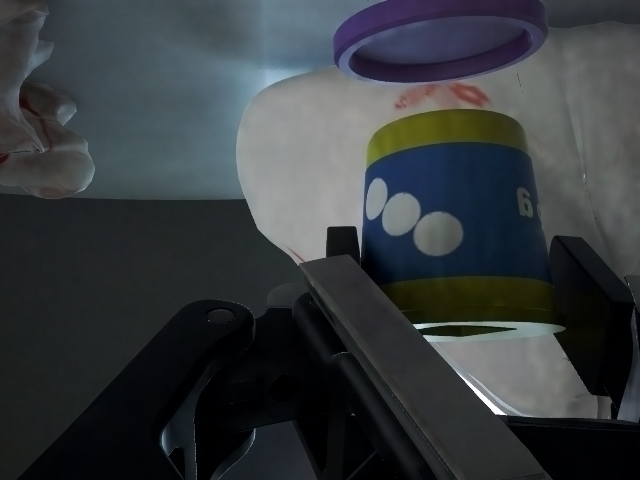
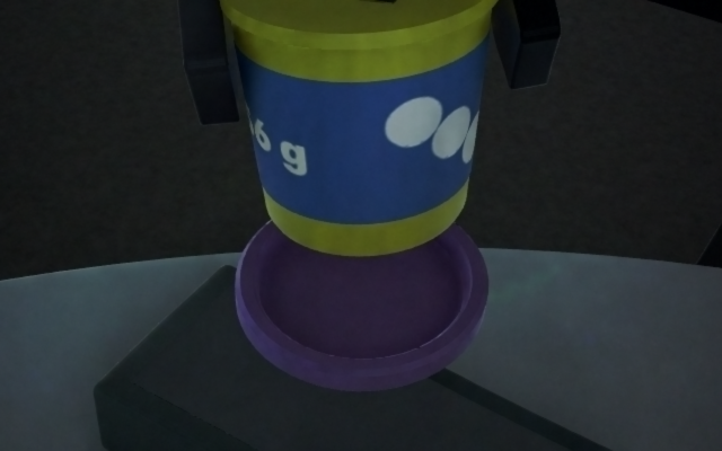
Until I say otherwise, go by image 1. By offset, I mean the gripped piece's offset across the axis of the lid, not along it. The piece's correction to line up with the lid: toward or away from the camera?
Toward

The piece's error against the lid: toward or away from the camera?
Away

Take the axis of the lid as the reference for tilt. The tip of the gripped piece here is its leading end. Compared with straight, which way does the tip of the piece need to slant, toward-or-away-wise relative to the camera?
Toward the camera

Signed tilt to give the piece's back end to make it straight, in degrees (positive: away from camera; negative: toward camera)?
+10°
